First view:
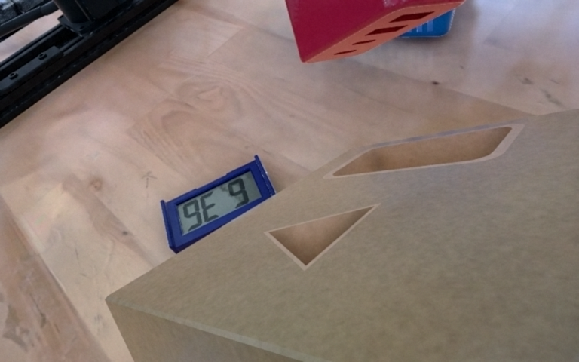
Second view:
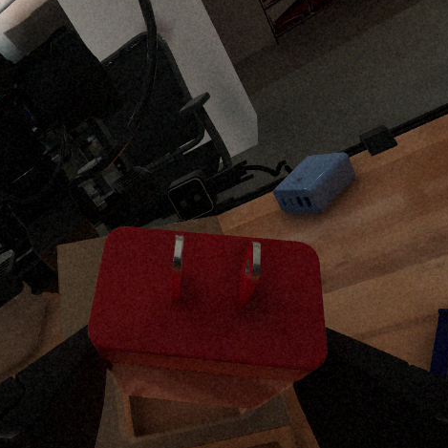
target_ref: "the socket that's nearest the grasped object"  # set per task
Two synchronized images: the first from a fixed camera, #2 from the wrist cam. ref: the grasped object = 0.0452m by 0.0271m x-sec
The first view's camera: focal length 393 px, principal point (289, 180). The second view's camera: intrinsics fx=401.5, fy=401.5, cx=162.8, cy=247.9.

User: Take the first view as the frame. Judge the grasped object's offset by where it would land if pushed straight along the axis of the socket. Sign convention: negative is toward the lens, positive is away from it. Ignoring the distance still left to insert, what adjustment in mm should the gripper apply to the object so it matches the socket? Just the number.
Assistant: -3.3
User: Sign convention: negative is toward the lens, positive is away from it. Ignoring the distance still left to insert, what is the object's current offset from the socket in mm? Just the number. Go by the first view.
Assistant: 3.3
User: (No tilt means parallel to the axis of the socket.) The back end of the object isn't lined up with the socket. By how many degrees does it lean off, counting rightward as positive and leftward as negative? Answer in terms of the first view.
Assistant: +2°
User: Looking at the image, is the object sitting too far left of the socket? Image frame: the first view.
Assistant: Yes
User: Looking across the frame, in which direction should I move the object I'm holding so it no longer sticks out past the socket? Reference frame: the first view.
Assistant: To the right.
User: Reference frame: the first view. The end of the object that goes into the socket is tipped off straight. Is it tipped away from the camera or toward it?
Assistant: toward
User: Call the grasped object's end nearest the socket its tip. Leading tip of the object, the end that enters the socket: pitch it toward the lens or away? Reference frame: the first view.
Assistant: Away
